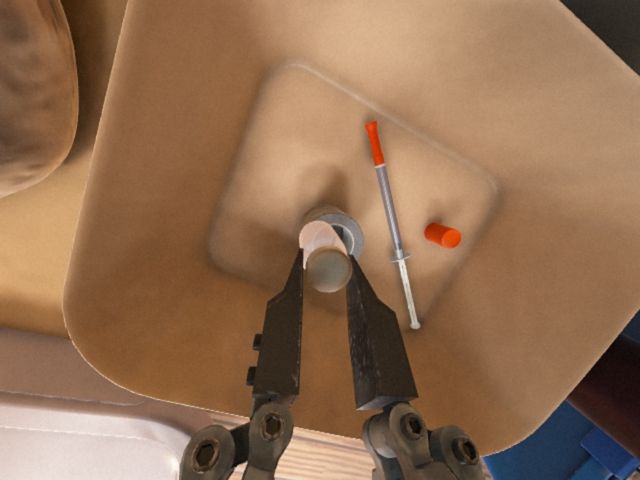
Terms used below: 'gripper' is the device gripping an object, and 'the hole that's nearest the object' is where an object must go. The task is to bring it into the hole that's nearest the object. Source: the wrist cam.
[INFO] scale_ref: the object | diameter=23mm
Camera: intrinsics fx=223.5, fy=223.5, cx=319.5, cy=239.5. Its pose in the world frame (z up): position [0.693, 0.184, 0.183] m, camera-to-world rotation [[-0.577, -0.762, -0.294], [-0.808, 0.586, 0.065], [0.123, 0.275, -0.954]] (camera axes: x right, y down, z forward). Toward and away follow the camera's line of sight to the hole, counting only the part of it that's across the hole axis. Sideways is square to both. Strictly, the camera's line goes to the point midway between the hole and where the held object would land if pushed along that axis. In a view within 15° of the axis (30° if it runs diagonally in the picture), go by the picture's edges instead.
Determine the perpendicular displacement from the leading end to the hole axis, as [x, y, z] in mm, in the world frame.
[-10.4, -5.4, 0.0]

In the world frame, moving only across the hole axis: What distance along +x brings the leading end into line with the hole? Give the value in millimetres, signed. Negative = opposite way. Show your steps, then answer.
Move right ≈ 7.0 mm, along [-0.15, -0.99, 0.00]
Move farther from the camera ≈ 9.5 mm, along [-0.99, 0.15, 0.00]
x: 7.0 × -0.15 + 9.5 × -0.99 = -10.5 mm
=> -10.5

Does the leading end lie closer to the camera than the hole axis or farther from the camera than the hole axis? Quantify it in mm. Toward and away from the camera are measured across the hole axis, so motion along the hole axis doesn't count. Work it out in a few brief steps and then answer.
Leading end at (317, 237), hole at (333, 244)
Gap along the axis ≈ 1.3 mm
Pushed straight in, it lands at (317, 237)
Its miss has a component of 13.9 px closer to the camera
Scale that way ≈ 1.46 px/mm
Offset = 13.9 / 1.46 = 9.5 mm
=> closer, 9.5 mm

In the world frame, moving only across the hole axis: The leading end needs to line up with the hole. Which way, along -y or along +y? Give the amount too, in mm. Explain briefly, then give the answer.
Move right ≈ 7.0 mm, along [-0.15, -0.99, 0.00]
Move farther from the camera ≈ 9.5 mm, along [-0.99, 0.15, 0.00]
y: 7.0 × -0.99 + 9.5 × 0.15 = -5.5 mm
=> -y, 5.5 mm

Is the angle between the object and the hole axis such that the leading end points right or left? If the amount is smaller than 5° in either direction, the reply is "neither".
neither

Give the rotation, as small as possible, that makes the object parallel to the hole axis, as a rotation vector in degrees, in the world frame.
[1, 0, 0]
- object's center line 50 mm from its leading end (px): (329, 270)
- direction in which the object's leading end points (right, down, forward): [-0.11, -0.29, 0.95]
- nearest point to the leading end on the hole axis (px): (333, 245)
